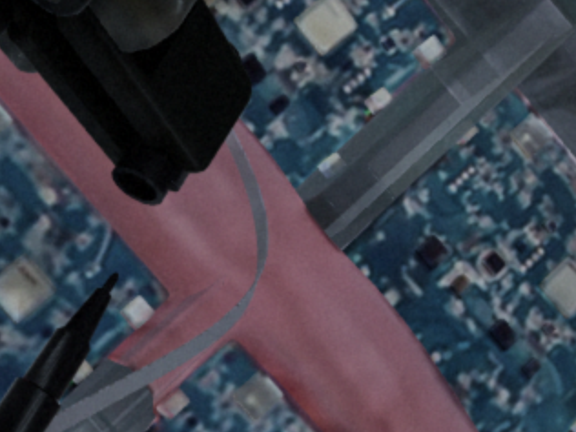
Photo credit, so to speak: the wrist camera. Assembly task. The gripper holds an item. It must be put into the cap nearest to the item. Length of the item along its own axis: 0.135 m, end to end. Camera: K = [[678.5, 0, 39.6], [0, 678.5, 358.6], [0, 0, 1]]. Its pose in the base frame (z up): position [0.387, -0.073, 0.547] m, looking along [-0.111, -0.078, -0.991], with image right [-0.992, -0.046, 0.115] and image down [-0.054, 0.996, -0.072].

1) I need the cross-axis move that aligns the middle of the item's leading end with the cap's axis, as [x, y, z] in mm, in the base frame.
[4.9, -3.0, 1.5]

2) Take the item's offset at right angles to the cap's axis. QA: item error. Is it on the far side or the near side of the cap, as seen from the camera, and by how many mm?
Far side, 2 mm

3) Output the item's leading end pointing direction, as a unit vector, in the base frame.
[-0.51, -0.86, -0.02]

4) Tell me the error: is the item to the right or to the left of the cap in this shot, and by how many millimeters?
To the right, 6 millimeters

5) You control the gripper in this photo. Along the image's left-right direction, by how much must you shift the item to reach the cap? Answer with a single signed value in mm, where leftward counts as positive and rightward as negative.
+6 mm

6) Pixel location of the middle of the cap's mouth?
(137, 186)

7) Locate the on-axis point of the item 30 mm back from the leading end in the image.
(28, 408)

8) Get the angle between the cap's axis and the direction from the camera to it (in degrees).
65 degrees

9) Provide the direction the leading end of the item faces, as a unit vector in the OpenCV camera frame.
[0.55, -0.82, 0.14]

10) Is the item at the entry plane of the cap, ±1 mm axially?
no

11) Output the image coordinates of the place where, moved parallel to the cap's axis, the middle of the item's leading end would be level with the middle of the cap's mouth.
(160, 206)

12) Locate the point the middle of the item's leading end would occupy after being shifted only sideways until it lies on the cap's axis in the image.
(93, 253)
